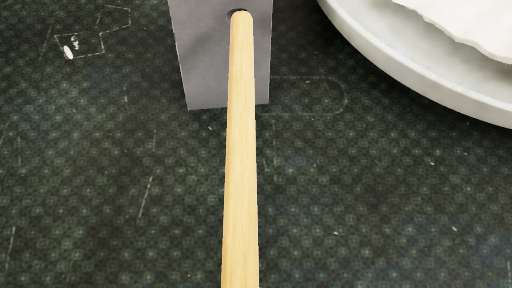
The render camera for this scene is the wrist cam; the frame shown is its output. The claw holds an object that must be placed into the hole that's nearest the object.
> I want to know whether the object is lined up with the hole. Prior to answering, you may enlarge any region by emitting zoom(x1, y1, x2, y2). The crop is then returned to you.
zoom(170, 0, 310, 140)
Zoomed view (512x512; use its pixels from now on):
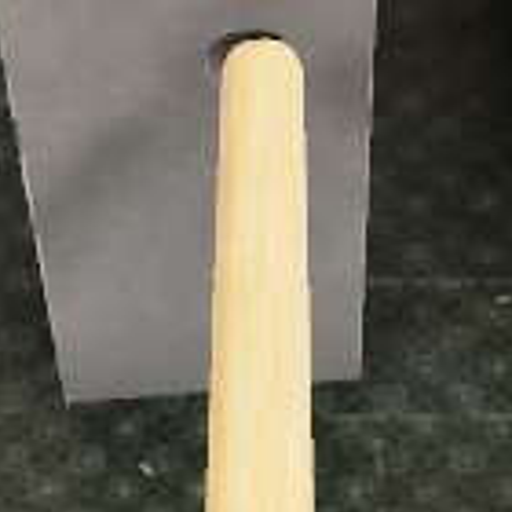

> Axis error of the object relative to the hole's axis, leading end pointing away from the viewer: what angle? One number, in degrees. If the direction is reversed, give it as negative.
9

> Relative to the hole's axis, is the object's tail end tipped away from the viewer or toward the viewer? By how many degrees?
9° toward

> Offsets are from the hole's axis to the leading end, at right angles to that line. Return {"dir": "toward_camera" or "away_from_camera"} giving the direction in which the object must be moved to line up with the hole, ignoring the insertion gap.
{"dir": "away_from_camera"}

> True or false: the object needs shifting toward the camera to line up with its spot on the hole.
False

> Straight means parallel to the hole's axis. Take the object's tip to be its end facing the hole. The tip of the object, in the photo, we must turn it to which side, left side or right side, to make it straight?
left

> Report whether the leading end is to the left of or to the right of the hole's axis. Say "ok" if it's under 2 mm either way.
ok

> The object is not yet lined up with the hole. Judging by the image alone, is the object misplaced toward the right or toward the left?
Toward the right
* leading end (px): [262, 65]
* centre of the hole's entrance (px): [249, 64]
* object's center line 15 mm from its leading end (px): [261, 214]
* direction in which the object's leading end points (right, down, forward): [-0.01, -0.77, 0.64]
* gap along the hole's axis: 4.6 mm
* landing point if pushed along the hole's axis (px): [256, 16]
